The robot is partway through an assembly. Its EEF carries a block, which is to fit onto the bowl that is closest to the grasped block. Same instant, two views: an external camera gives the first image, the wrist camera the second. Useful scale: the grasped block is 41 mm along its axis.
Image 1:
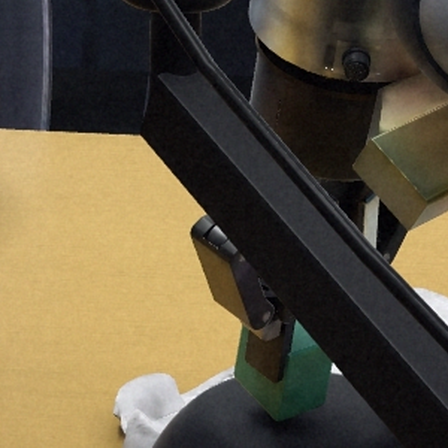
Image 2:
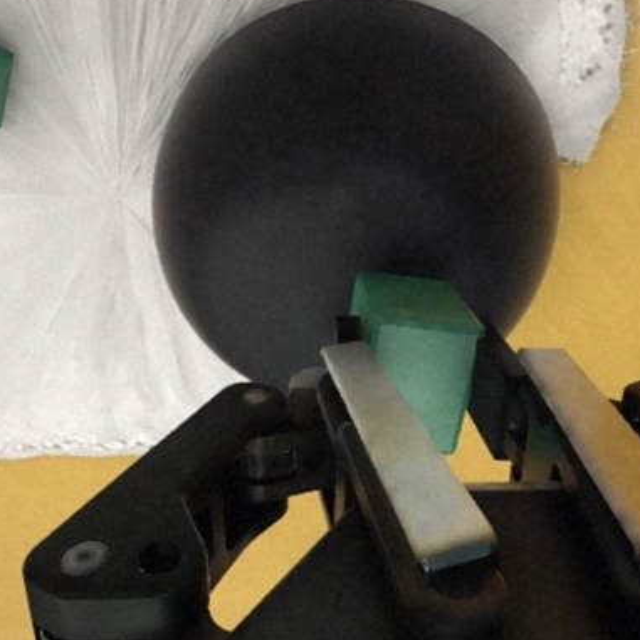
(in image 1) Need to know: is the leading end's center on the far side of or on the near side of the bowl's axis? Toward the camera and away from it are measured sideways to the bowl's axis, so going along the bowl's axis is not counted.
Near side
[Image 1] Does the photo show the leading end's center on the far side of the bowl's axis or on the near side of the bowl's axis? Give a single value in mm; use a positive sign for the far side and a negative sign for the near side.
-14.3
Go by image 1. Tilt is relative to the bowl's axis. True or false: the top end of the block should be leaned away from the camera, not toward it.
True
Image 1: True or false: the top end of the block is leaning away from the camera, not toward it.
False
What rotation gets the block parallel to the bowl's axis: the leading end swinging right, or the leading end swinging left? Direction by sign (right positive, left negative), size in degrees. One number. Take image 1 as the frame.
7
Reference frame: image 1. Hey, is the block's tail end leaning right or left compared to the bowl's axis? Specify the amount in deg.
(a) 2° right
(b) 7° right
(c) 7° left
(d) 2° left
b
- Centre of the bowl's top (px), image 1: x=302, y=405
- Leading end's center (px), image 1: x=278, y=391
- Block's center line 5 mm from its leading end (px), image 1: x=279, y=383
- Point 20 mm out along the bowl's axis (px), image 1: x=303, y=366
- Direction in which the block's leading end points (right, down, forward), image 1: [-0.14, 0.81, 0.57]
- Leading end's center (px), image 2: x=392, y=330
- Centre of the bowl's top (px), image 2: x=336, y=307
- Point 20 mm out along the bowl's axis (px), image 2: x=332, y=345
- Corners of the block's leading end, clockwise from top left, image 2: x=357, y=269, x=448, y=280, x=424, y=387, x=339, y=377
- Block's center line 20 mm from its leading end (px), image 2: x=402, y=356
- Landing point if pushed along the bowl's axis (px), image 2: x=392, y=306
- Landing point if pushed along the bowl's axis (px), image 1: x=277, y=416
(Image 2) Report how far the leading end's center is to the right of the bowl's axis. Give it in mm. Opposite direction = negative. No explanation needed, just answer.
18.4
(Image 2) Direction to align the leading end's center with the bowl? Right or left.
Left
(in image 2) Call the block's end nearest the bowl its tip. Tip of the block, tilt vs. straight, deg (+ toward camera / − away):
-18°
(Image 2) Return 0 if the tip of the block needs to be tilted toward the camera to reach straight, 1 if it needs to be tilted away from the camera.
0
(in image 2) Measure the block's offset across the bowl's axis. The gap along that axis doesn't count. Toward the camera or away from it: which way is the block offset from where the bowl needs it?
Toward
